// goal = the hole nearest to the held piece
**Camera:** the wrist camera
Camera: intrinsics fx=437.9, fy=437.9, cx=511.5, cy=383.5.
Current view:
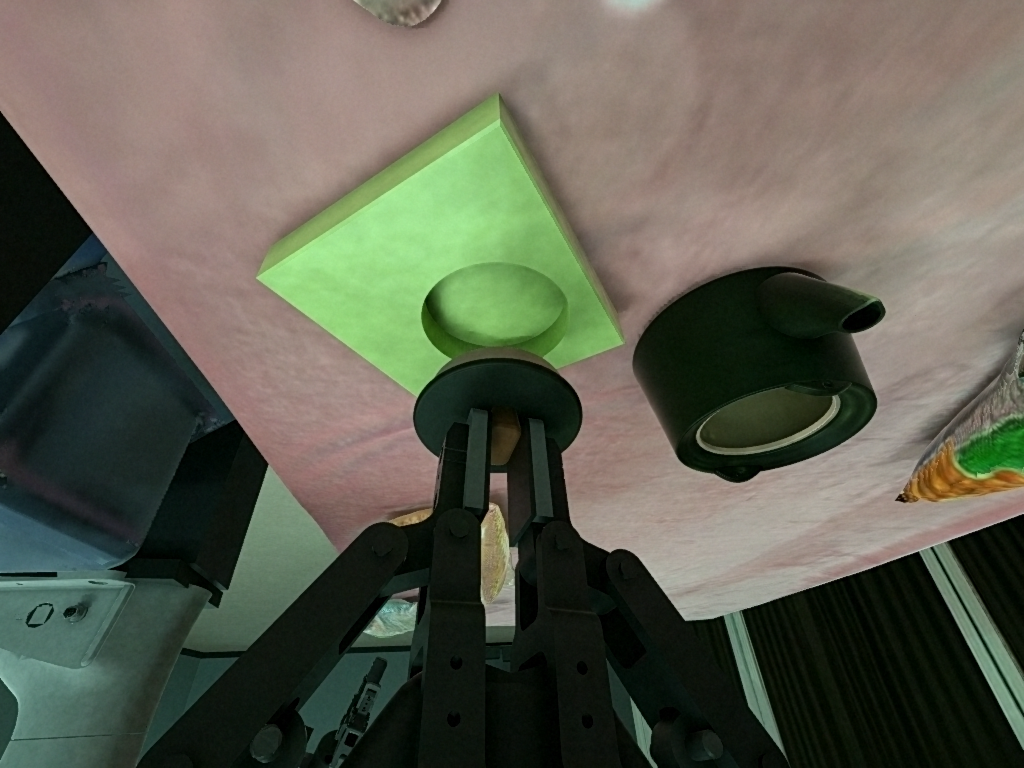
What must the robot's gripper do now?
Swing the held piece's tail end 9 deg to the far side, pivoting on its leading end. Move the held piece 4.9 mm to the near side. Then slide it straight in.
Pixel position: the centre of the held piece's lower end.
[498, 397]
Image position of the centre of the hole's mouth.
[496, 322]
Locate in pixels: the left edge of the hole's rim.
[422, 324]
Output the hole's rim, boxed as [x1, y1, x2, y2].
[421, 262, 569, 368]
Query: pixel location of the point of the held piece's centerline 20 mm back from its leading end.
[498, 439]
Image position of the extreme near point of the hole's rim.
[494, 262]
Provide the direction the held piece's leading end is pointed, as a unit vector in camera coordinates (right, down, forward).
[-0.03, -0.70, 0.72]
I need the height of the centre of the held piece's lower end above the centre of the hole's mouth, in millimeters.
35.1 mm
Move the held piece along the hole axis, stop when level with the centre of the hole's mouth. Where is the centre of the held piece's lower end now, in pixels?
[496, 330]
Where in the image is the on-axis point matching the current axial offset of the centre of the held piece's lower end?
[497, 390]
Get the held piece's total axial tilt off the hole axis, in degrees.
9 deg
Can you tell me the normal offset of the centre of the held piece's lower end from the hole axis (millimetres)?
4.9 mm
